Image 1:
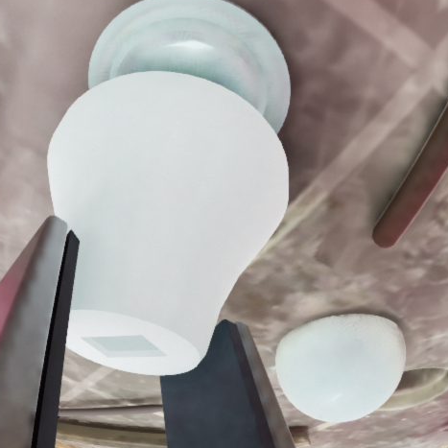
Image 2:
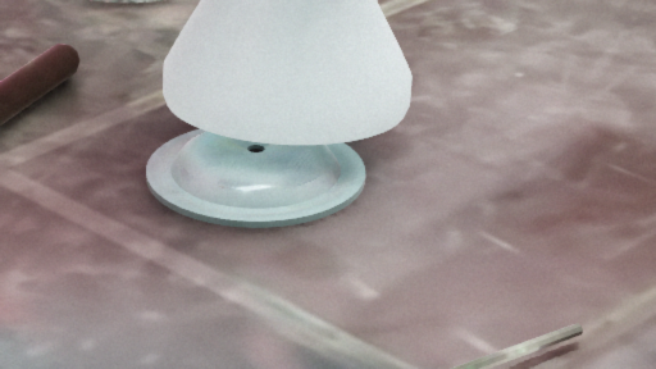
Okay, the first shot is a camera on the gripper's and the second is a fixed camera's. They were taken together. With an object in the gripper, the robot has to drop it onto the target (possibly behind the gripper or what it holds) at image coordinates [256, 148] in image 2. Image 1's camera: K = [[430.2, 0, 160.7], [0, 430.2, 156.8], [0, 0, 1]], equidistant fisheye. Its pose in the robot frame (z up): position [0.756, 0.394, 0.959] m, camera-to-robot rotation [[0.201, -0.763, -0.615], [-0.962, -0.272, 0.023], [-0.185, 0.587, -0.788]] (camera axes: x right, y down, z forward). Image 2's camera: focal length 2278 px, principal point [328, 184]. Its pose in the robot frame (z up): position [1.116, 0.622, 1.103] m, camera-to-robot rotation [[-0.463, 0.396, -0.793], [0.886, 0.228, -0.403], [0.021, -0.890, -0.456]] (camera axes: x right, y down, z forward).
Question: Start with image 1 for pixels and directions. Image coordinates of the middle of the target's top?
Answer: [183, 104]

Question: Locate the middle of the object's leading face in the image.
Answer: [169, 170]

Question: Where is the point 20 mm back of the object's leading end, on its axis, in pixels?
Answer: [153, 233]

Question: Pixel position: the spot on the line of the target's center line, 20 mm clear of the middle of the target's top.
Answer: [169, 153]

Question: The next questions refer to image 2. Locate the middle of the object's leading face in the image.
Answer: [286, 102]

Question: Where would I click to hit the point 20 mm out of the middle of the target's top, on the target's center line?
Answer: [256, 69]

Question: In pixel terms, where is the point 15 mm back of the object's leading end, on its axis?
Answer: [289, 41]

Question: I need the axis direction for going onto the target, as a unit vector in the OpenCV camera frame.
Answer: [-0.02, 0.89, 0.46]

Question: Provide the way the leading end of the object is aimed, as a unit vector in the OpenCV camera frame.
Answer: [-0.05, 0.93, 0.37]

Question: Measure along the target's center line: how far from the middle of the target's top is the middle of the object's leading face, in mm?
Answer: 5 mm

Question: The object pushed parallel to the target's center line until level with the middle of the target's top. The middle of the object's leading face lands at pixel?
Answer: [286, 120]

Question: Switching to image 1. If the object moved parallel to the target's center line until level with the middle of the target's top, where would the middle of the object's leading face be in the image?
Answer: [172, 158]

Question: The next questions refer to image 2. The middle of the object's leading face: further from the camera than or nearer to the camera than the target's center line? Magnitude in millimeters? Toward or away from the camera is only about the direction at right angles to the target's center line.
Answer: 15 mm further

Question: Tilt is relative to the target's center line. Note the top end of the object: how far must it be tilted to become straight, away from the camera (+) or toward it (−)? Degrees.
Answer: -5°

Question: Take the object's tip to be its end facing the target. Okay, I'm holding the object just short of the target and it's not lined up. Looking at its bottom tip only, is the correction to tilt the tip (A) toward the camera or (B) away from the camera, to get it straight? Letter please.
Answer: B

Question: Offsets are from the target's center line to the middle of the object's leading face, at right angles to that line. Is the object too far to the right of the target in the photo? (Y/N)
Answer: Y

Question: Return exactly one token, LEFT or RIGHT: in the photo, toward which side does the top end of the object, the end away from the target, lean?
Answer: RIGHT

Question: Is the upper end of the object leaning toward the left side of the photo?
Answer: No

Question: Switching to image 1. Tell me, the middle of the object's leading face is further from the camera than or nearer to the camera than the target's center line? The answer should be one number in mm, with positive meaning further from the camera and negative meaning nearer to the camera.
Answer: 16

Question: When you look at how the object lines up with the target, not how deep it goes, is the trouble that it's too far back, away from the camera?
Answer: Yes
